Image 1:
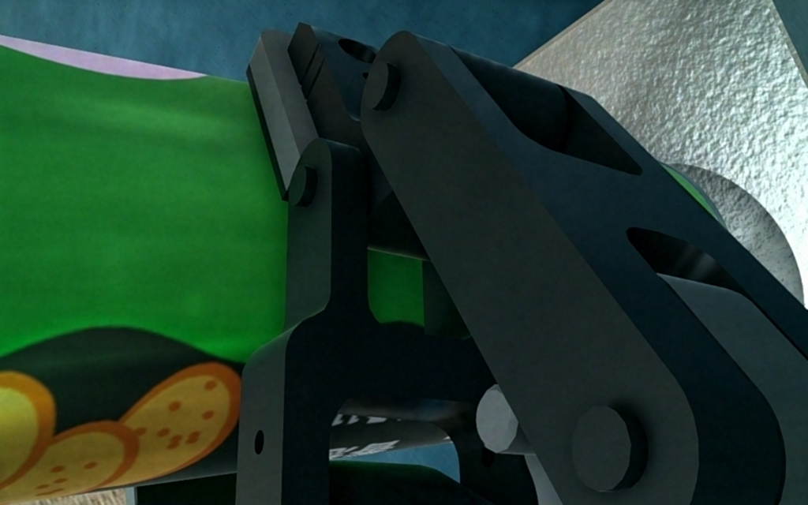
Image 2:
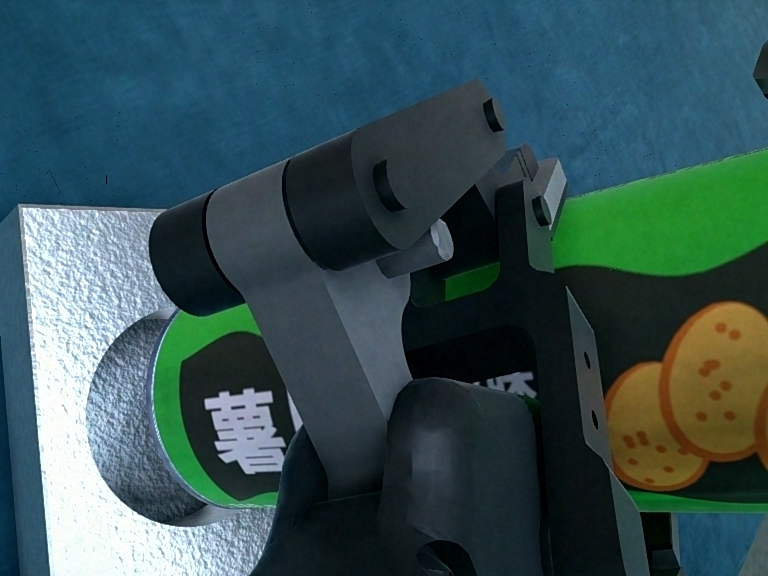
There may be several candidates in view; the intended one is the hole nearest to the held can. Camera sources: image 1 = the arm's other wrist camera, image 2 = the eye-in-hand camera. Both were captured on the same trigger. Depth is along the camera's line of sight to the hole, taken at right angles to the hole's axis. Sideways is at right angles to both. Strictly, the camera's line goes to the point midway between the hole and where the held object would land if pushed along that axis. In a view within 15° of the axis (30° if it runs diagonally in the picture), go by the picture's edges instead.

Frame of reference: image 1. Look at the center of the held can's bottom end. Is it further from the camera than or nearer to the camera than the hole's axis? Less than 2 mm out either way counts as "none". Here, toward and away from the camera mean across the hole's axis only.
further

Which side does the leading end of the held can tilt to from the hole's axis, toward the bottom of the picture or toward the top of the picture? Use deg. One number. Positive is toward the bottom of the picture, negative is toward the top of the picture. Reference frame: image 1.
13

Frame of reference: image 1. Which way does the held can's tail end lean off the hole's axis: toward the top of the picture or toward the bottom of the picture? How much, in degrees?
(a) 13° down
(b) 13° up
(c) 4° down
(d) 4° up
b
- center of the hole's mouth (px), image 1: x=671, y=292
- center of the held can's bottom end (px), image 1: x=616, y=286
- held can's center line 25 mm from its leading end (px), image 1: x=553, y=284
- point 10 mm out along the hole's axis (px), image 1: x=651, y=300
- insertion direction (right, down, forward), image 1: [0.72, -0.18, 0.67]
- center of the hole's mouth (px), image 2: x=197, y=412
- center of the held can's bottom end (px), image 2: x=240, y=394
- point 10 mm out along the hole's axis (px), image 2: x=212, y=410
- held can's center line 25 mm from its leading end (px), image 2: x=299, y=386
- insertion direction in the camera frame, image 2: [-0.62, 0.19, 0.76]
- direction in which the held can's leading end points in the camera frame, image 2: [-0.79, 0.17, 0.59]
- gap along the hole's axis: 1.66 cm
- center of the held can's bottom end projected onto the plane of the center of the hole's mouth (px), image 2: x=215, y=398
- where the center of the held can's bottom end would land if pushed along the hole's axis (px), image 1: x=650, y=273

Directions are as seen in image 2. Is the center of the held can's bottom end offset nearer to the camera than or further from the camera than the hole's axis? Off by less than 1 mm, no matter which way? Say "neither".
further
